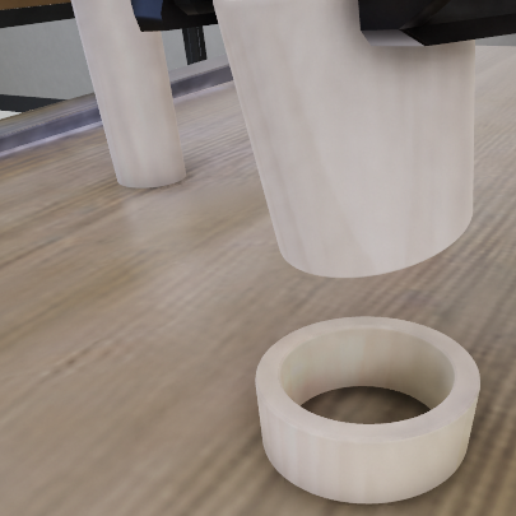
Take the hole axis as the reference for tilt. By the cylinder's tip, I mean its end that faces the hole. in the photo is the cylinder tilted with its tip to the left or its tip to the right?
right
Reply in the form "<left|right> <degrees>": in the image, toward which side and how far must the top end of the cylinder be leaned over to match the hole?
right 9.5
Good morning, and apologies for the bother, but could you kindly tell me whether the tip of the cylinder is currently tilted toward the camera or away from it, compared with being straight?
Away
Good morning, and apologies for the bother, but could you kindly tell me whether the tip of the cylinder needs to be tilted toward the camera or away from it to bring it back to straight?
Toward
